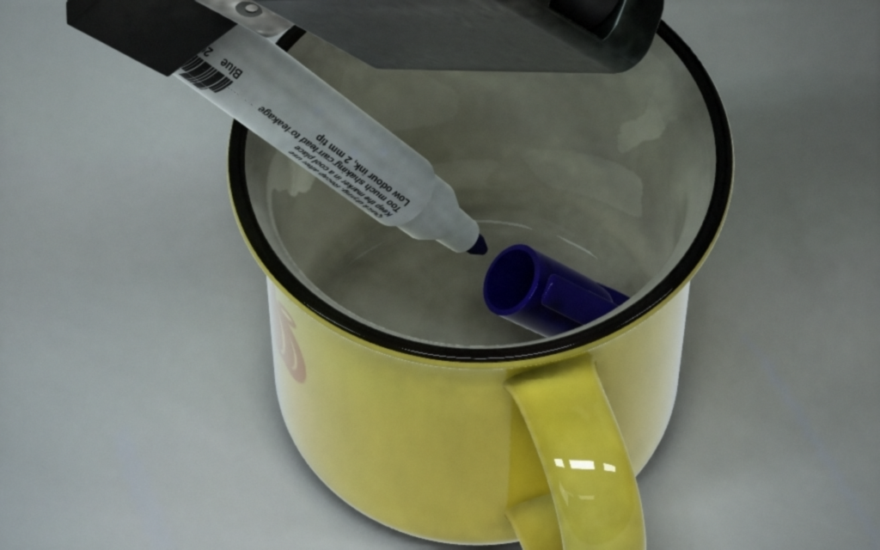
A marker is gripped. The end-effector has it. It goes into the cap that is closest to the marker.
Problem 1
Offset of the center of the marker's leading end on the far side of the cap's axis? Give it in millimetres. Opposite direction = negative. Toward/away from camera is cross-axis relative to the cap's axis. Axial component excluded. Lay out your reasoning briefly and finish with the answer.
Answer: Leading end at (485, 251), cap at (510, 279)
Gap along the axis ≈ 15.6 mm
Pushed straight in, it lands at (535, 276)
Its miss has a component of 21.4 px nearer to the camera
Scale that way ≈ 3.32 px/mm
Offset = 21.4 / 3.32 = 6.4 mm
Final answer: -6.4
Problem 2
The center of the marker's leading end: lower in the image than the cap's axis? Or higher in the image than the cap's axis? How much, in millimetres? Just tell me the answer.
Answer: 2.8 mm higher
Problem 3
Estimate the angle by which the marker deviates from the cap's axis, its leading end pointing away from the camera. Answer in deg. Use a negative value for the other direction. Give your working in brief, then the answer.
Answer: Leading end at (485, 251)
50 mm back along its center line: (335, 140)
If it were straight, that would be at (304, 162)
The difference has a component of 15.3 px nearer to the camera
At about 3.26 px/mm, that's 15.3 / 3.26 = 4.7 mm
Its back end leans asin(4.7 / 50) = 5° that way, so its leading end points further from the camera
Final answer: +5
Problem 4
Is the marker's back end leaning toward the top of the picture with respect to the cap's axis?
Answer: yes
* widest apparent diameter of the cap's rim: 64 px
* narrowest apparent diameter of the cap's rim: 43 px
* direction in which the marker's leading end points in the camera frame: [0.57, 0.40, 0.72]
